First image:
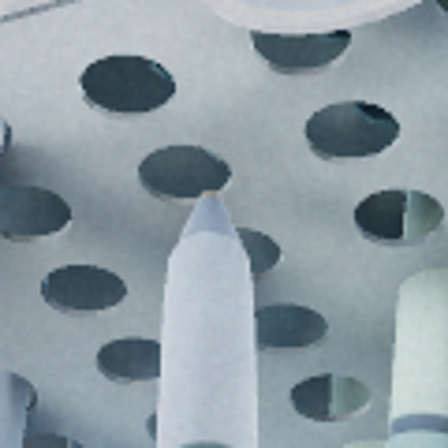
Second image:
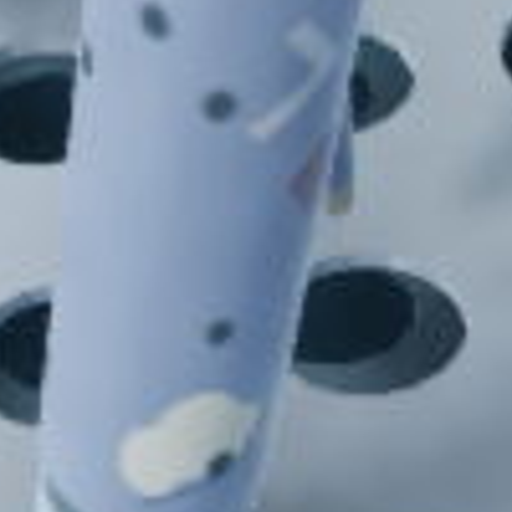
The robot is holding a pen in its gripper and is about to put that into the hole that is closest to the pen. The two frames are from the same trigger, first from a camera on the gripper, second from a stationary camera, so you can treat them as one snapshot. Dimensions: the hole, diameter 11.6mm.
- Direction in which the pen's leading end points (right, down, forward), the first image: [0.05, -0.48, 0.88]
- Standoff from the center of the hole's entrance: 6 mm
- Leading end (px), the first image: (210, 198)
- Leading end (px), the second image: (336, 205)
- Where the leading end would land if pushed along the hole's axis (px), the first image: (210, 161)
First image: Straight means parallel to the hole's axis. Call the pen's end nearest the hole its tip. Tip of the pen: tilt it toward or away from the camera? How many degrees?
Toward, 16°
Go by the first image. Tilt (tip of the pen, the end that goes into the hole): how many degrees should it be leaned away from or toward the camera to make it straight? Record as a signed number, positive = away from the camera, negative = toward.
-16°
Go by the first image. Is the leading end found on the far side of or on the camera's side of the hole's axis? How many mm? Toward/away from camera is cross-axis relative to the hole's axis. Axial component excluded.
Camera's side, 3 mm
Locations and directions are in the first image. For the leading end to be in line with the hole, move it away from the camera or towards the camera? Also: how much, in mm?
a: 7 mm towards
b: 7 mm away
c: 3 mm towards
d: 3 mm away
d
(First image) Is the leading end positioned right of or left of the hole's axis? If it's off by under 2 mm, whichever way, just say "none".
Right
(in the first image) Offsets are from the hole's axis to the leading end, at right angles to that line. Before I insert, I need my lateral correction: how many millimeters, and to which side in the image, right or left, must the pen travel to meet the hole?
3 mm, left
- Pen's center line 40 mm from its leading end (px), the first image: (206, 415)
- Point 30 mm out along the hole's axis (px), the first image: (178, 374)
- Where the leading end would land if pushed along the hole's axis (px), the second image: (339, 279)
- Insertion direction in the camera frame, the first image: [0.05, -0.69, 0.72]
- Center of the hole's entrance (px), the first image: (184, 174)
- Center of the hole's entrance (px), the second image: (366, 324)
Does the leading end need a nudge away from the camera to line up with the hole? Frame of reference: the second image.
No
